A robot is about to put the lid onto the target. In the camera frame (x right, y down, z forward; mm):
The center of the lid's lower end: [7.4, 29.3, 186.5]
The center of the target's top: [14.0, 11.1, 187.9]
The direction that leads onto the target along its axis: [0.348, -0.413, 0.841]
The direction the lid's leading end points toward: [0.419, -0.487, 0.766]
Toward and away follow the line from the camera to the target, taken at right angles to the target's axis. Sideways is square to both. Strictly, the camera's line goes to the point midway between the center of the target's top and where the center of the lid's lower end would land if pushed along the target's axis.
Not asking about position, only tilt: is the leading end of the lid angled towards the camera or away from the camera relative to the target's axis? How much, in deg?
Towards, 7°

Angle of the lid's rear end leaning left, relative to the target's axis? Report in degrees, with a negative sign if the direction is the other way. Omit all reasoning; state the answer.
+2

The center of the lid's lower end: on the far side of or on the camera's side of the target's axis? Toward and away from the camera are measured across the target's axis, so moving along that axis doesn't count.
Far side
